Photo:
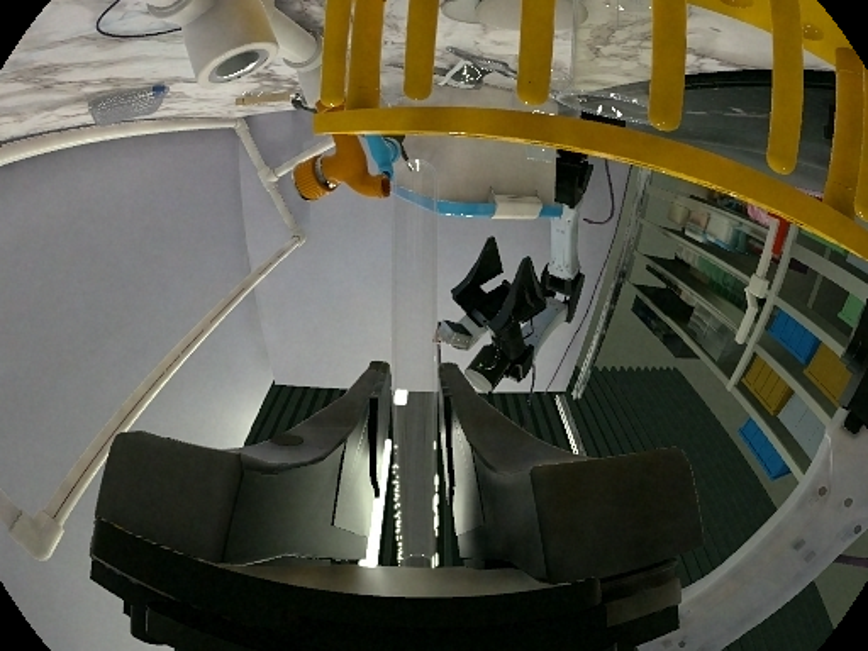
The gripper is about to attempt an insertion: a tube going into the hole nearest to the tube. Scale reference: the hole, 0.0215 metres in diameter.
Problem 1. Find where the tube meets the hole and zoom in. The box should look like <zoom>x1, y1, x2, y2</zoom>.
<zoom>310, 90, 530, 310</zoom>
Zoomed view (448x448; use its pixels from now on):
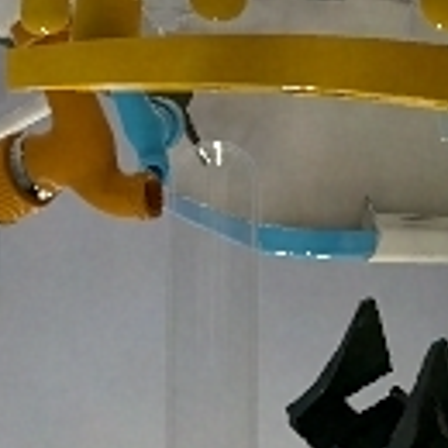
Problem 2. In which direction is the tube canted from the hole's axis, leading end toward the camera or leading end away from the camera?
Away
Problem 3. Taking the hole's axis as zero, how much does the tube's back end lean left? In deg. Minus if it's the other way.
-1.3
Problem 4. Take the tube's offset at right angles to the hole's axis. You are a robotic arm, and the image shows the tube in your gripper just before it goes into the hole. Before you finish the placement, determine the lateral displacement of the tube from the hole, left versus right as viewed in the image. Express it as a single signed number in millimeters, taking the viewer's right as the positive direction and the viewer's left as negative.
+6.3 mm
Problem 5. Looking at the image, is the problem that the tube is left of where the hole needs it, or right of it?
It's right of it.
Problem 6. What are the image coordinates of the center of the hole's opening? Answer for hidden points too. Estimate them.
(187, 87)
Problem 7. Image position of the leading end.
(214, 143)
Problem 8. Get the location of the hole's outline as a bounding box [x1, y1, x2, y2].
[135, 85, 239, 89]
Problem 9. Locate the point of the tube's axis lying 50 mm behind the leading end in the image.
(211, 372)
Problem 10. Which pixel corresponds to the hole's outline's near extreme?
(186, 85)
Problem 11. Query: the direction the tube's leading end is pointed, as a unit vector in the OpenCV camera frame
[0.00, -1.00, -0.07]
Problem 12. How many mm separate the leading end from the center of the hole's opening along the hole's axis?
12.3 mm
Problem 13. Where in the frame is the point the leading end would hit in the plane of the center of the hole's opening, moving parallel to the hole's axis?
(217, 88)
